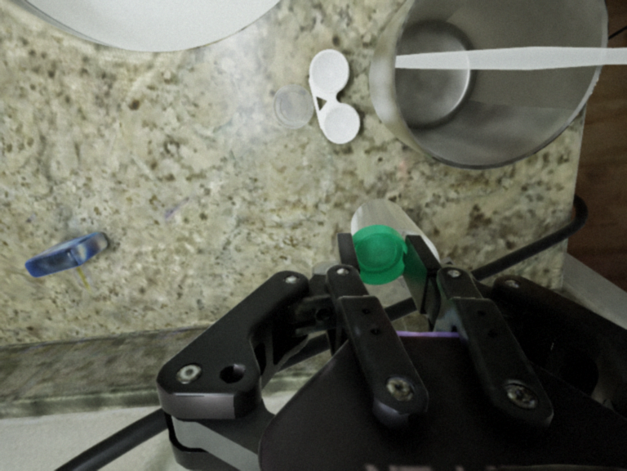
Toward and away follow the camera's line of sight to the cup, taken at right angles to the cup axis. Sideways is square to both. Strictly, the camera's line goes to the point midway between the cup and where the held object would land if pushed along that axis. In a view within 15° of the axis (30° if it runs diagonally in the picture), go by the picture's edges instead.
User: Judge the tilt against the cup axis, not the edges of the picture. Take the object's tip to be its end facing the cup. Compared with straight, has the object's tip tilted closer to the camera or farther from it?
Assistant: Closer to the camera.
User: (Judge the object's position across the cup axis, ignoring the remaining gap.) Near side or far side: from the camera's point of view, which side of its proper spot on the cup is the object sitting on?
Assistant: Near side
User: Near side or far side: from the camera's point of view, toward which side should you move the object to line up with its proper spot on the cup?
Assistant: Far side
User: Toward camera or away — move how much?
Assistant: 28.0 mm away from the camera.
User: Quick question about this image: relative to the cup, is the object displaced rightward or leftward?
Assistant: It's displaced leftward.
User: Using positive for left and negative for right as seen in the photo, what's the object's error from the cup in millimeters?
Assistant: +6.8 mm
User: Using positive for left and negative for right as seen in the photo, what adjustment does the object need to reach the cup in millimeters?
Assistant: -6.8 mm
